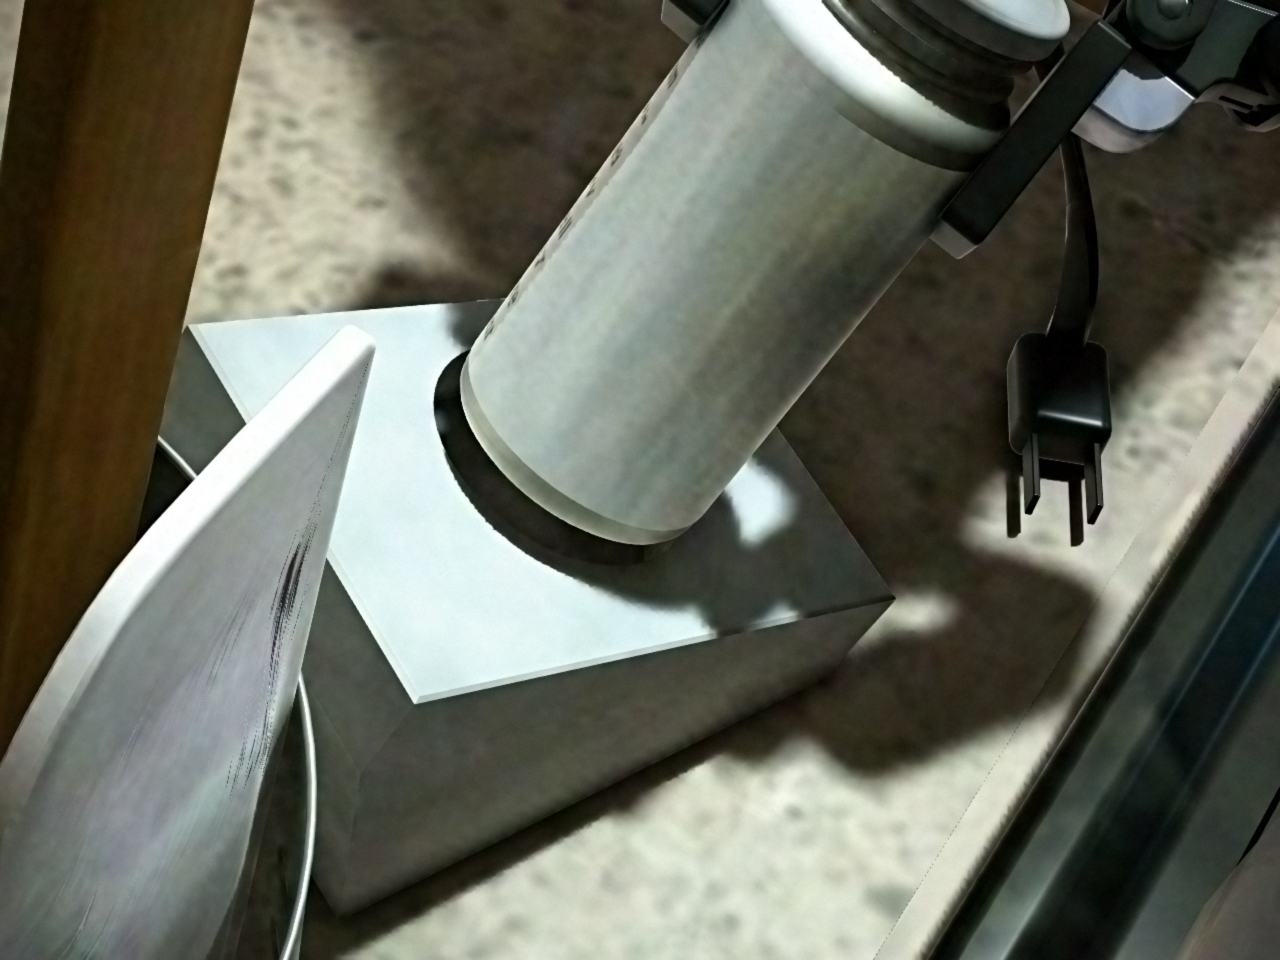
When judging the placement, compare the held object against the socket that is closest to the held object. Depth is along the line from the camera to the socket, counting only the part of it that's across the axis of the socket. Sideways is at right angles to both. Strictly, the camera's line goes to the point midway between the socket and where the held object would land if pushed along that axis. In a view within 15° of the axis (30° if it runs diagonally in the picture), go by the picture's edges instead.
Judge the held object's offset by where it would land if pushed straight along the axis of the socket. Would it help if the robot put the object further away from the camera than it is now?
Yes
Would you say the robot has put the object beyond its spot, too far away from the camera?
No
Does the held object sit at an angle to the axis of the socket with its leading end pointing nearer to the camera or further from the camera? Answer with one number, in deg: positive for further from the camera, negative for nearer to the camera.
-7
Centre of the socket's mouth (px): (561, 451)
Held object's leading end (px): (571, 451)
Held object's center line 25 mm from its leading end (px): (655, 341)
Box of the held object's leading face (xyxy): [455, 356, 683, 550]
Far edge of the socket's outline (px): (611, 386)
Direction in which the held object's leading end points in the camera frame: [-0.54, 0.69, 0.49]
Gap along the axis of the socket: 4 mm
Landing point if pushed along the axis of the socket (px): (559, 467)
